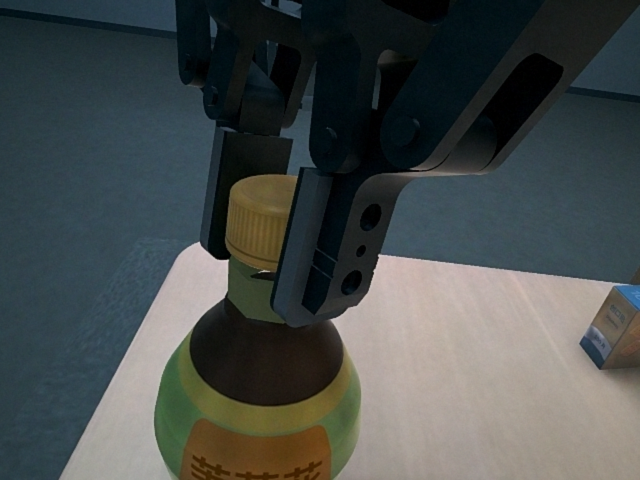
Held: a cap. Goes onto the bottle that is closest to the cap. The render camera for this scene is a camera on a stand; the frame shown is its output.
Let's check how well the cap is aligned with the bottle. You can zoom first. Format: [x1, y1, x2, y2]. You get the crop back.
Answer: [210, 140, 380, 310]
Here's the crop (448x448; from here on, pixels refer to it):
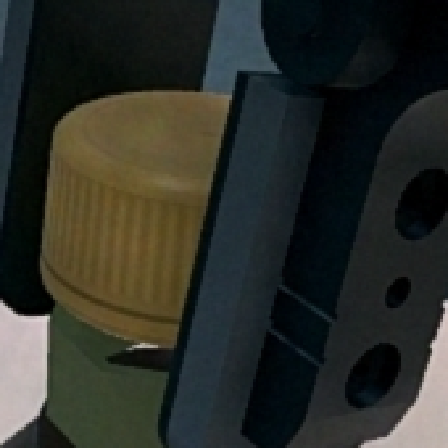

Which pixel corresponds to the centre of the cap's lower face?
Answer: (194, 281)

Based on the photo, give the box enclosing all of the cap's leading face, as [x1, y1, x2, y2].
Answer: [39, 220, 344, 357]

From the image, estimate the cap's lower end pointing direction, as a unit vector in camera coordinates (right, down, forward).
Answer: [-0.12, 0.90, 0.42]

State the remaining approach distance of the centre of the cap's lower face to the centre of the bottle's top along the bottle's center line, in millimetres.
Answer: 5.1 mm

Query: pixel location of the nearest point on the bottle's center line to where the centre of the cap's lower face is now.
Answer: (175, 271)

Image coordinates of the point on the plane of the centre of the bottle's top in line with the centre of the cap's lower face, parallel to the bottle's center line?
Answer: (190, 320)

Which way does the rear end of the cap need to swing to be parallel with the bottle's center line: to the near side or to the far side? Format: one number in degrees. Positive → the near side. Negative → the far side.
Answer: 7.0

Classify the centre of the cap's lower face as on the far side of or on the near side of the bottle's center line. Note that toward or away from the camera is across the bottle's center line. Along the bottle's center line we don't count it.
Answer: near side
